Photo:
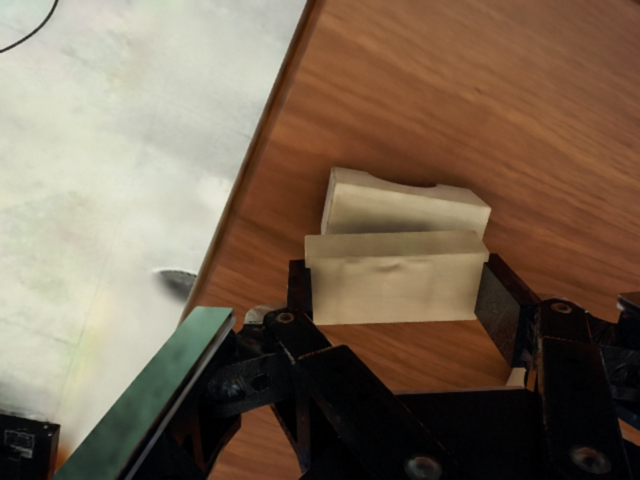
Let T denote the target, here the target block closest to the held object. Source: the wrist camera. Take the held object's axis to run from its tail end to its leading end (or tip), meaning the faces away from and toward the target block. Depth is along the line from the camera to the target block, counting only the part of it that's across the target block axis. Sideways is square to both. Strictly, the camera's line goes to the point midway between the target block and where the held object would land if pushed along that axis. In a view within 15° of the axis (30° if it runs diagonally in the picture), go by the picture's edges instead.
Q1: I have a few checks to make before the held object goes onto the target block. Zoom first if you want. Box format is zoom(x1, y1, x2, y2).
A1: zoom(160, 0, 550, 390)
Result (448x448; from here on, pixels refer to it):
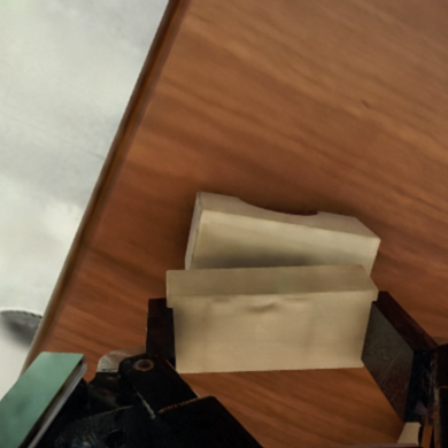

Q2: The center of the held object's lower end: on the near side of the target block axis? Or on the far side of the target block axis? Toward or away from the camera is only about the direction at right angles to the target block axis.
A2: far side

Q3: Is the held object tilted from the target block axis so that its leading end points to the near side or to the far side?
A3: near side

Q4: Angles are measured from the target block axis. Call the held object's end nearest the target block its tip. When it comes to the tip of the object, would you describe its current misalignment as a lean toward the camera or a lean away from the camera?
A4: Toward

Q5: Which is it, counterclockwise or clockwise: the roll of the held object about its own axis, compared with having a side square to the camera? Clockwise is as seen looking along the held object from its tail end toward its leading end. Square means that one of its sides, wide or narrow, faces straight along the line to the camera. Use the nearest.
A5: clockwise

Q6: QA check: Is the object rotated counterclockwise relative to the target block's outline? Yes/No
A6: Yes

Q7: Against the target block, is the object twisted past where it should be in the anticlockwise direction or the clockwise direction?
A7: anticlockwise

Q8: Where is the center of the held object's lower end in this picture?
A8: x=262, y=305

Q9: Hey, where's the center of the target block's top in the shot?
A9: x=282, y=264

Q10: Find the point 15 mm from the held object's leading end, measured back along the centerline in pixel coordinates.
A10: x=270, y=333

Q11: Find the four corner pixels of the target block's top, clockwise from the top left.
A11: x=200, y=208, x=383, y=237, x=359, y=315, x=185, y=289

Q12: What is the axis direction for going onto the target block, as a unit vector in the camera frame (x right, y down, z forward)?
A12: [-0.02, -0.36, 0.93]

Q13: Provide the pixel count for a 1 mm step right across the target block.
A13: 3.0

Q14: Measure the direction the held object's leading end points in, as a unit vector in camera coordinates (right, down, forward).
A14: [-0.03, -0.52, 0.86]

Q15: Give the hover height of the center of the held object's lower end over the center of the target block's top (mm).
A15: 15 mm

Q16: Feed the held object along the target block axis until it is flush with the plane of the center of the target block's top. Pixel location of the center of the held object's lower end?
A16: x=255, y=287

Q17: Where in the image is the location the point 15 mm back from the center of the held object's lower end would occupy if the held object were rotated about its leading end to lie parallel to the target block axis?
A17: x=270, y=326

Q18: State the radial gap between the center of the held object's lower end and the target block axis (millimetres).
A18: 12 mm
